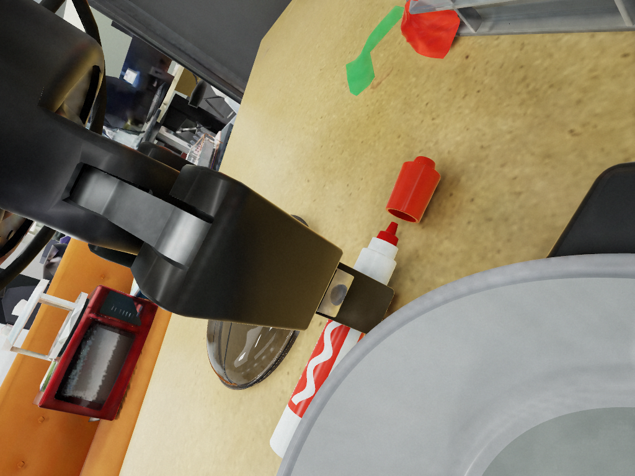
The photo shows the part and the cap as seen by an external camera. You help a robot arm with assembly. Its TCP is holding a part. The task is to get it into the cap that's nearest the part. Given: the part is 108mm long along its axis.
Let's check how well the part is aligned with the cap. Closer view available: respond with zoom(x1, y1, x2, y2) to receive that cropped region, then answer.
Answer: zoom(330, 170, 450, 290)
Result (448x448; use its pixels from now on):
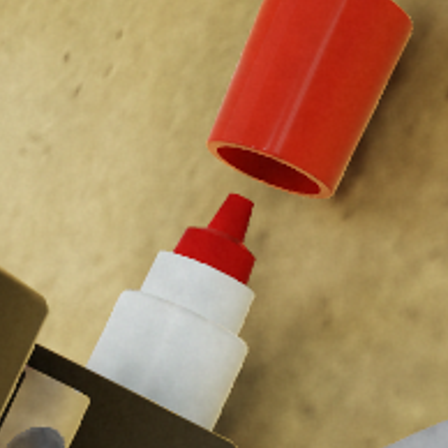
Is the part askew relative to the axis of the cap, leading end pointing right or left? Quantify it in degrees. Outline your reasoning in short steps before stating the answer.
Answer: Leading end at [241, 198]
20 mm back along its center line: [171, 349]
If it were straight, that would be at [174, 351]
The difference has a component of 3.5 px left
At about 8.54 px/mm, that's 3.5 / 8.54 = 0.4 mm
Its rear end leans asin(0.4 / 20) = 1° that way, so its leading end points right
Answer: Right, 1 degree
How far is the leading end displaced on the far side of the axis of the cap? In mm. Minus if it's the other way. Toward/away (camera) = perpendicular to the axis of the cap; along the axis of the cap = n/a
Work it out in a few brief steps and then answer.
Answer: Leading end at [241, 198], cap at [268, 170]
Gap along the axis ≈ 4.8 mm
Pushed straight in, it lands at [257, 162]
Its miss has a component of 3.3 px toward the camera
Scale that way ≈ 1.87 px/mm
Offset = 3.3 / 1.87 = 1.8 mm
Answer: -1.8
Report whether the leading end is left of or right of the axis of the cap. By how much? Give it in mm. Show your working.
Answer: Leading end at [241, 198], cap at [268, 170]
Gap along the axis ≈ 4.8 mm
Pushed straight in, it lands at [257, 162]
Its miss has a component of 12.9 px left
Scale that way ≈ 8.42 px/mm
Offset = 12.9 / 8.42 = 1.5 mm
Answer: Left, 1.5 mm
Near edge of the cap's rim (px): [273, 158]
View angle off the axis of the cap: 77 degrees
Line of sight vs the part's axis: 78 degrees
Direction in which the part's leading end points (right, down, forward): [0.43, -0.90, 0.08]
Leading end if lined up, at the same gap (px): [252, 206]
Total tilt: 1 degree
